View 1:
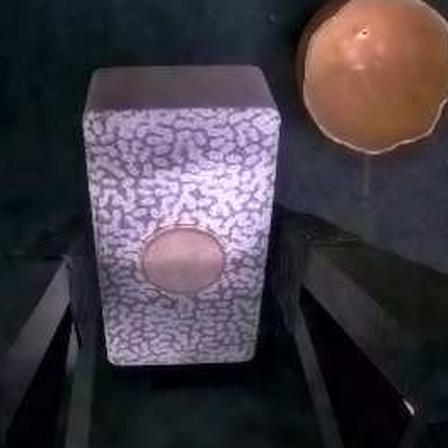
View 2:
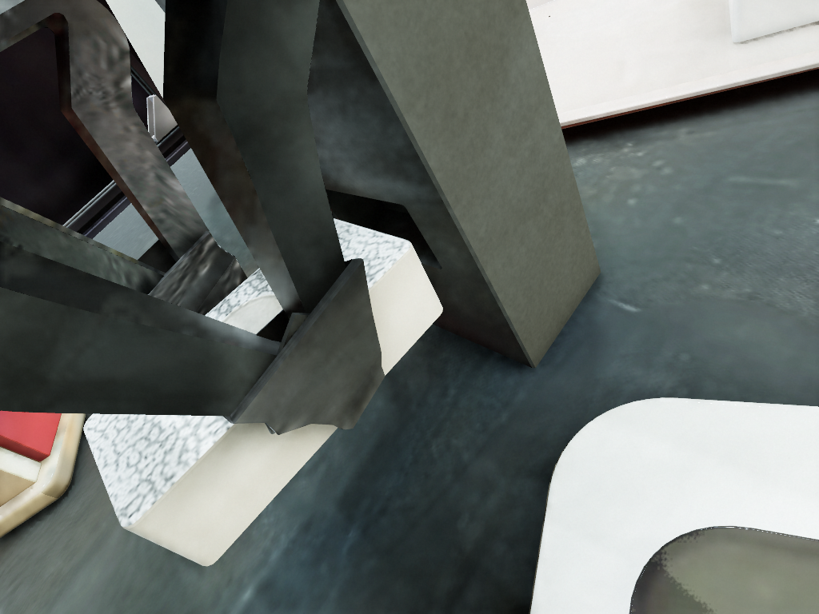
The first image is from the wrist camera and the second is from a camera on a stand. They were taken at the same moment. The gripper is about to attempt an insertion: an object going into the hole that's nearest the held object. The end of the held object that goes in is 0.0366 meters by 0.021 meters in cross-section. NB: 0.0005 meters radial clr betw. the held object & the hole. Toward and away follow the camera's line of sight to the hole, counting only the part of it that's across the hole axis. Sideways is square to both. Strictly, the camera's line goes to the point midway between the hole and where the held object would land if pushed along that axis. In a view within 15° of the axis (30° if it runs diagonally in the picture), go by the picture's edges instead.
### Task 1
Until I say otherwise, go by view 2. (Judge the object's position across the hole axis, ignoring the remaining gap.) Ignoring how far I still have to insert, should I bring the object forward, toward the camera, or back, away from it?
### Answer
I should bring it back.
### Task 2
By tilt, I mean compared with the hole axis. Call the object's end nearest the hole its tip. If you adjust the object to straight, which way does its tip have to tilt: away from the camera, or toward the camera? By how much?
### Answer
Toward the camera, 3.2 degrees
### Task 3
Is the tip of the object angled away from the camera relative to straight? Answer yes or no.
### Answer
yes
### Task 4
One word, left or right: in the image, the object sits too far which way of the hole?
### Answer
right
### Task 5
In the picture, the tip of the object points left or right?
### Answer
right
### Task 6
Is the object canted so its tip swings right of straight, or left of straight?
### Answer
Right
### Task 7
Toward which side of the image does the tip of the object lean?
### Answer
Right
